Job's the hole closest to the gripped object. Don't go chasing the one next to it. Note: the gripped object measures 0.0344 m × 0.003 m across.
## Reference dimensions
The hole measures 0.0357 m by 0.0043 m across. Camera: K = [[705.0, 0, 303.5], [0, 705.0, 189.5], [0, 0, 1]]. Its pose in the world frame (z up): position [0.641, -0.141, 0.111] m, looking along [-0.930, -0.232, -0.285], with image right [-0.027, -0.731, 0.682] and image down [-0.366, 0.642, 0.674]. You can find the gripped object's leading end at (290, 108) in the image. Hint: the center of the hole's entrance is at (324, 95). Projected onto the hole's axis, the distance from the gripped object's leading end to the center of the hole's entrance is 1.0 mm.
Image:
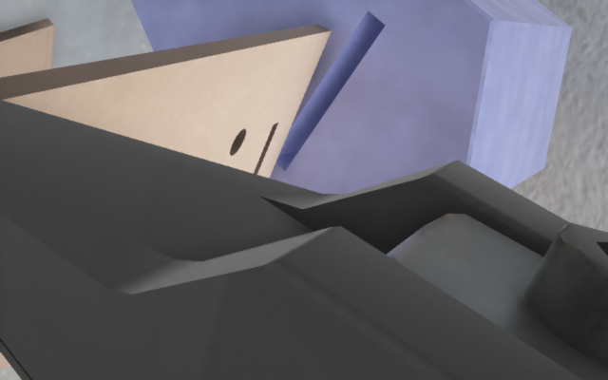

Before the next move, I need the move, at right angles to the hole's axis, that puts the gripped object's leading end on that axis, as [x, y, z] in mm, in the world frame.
[4.4, -4.8, 4.0]
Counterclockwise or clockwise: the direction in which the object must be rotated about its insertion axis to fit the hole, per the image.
clockwise
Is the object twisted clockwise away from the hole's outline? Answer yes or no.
No
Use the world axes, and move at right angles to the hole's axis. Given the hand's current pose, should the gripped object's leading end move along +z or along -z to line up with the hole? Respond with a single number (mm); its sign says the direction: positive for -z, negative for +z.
-4.0
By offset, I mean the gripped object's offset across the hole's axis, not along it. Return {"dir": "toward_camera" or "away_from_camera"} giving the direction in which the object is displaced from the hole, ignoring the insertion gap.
{"dir": "away_from_camera"}
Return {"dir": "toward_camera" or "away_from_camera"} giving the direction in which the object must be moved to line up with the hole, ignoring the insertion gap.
{"dir": "toward_camera"}
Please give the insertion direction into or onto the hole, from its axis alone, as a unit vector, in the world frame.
[-0.73, -0.68, 0.00]
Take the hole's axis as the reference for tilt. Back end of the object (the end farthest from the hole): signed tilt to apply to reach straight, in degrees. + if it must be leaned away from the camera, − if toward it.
11°
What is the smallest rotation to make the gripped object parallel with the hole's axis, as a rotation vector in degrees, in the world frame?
[-8, 9, 4]
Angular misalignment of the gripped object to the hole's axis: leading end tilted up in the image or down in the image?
Up
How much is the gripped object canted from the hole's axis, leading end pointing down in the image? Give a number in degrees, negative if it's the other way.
-6
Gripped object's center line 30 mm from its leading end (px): (224, 139)
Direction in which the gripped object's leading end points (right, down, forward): [0.33, -0.27, 0.91]
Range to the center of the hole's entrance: 13.6 cm
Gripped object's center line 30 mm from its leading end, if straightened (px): (190, 122)
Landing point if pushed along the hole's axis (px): (292, 108)
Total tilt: 13 deg
